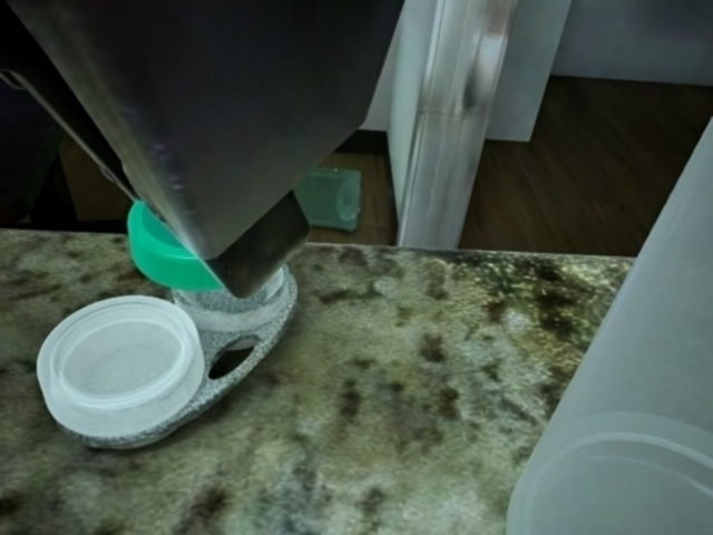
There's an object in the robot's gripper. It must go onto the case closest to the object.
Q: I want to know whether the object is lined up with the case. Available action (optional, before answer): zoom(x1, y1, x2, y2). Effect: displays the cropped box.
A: zoom(90, 100, 400, 410)
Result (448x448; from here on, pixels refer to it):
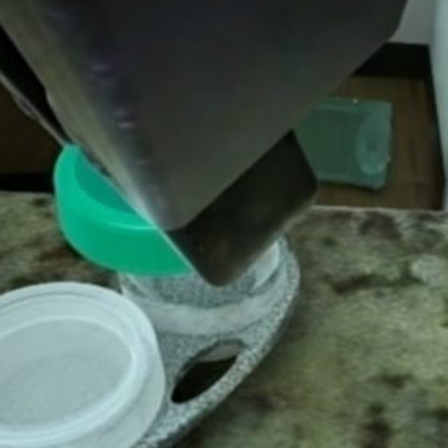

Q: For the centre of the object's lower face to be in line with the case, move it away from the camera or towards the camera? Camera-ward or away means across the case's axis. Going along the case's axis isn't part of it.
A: Away

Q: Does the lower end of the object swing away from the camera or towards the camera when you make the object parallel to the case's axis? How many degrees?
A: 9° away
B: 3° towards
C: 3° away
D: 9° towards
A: B

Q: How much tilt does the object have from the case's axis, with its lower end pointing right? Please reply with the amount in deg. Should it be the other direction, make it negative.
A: 0

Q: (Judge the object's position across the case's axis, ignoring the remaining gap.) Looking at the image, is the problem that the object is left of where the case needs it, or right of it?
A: It's left of it.

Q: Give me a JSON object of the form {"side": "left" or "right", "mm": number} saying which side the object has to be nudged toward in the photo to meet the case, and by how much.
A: {"side": "right", "mm": 4.9}
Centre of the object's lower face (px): (166, 205)
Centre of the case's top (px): (202, 251)
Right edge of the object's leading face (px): (267, 196)
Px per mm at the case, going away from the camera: 3.9
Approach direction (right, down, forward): [-0.08, 0.76, 0.64]
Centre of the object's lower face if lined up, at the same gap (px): (197, 194)
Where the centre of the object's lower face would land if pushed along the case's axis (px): (173, 262)
